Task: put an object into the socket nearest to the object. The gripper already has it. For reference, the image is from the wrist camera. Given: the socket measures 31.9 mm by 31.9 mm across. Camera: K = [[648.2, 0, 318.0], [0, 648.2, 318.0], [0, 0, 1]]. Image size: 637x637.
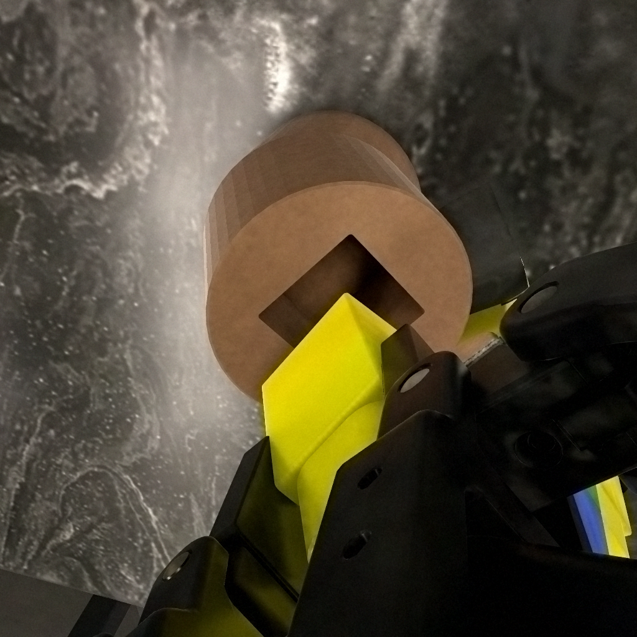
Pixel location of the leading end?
[351, 374]
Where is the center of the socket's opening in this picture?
[343, 313]
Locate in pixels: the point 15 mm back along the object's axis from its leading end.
[362, 408]
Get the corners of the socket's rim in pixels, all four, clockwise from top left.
[256, 316], [350, 232], [426, 311], [337, 385]
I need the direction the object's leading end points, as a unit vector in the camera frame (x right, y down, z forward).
[-0.13, -0.42, 0.90]
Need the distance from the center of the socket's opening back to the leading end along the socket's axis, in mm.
19
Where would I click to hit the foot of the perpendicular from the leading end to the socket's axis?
[359, 353]
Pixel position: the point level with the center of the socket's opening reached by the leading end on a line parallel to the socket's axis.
[335, 333]
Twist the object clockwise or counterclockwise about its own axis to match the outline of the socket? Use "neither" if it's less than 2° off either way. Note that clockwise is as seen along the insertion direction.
clockwise
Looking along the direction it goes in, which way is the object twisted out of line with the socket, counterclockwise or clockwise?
It's twisted 7.5° counterclockwise out of line.
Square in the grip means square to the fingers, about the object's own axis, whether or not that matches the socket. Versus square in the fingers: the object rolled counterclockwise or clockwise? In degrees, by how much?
9.2° counterclockwise
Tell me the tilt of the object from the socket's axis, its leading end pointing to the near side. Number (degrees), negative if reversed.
-4.9
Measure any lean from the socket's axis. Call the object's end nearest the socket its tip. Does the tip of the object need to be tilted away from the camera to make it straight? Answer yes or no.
no
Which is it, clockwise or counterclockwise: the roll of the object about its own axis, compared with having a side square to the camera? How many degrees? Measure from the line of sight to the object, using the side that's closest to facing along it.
32.0° counterclockwise
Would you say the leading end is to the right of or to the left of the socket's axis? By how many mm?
4 mm left
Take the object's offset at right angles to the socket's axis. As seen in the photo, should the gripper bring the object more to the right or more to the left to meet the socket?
It should bring it more to the right.
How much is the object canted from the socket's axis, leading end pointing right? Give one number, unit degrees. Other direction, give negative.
0.7
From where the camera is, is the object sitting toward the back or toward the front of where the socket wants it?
back
